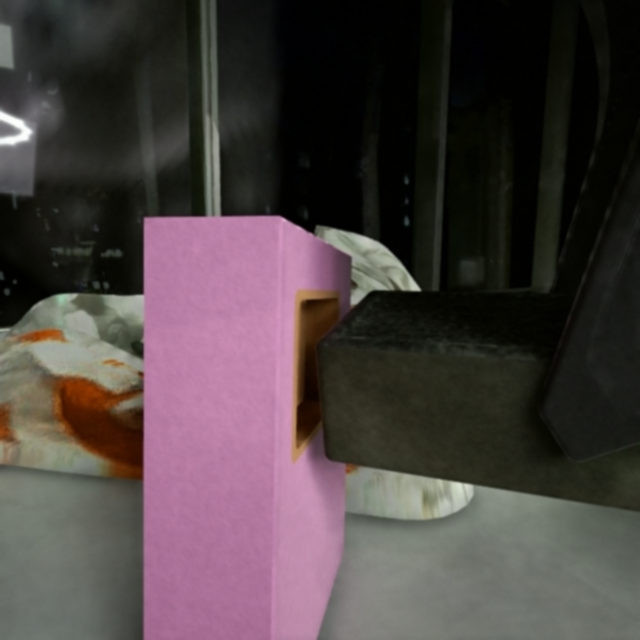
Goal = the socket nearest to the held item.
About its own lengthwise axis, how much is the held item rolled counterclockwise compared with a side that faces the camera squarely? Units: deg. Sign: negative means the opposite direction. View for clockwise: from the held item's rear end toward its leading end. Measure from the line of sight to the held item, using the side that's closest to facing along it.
25
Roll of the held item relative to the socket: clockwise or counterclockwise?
Counterclockwise
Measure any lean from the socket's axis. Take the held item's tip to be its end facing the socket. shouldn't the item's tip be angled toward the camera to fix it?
yes
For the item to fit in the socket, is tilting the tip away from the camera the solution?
No
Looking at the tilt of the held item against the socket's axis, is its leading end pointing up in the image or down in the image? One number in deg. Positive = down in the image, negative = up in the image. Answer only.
-1
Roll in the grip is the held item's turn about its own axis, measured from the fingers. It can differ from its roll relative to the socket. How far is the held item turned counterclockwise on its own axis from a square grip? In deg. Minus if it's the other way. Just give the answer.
11
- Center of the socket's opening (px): [321, 361]
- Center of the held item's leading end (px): [348, 365]
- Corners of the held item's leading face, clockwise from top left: [311, 341], [368, 288], [372, 380], [322, 463]
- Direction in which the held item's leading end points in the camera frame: [-0.93, -0.04, 0.37]
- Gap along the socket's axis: 7.8 mm
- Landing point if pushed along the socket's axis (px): [320, 363]
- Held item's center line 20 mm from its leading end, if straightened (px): [421, 369]
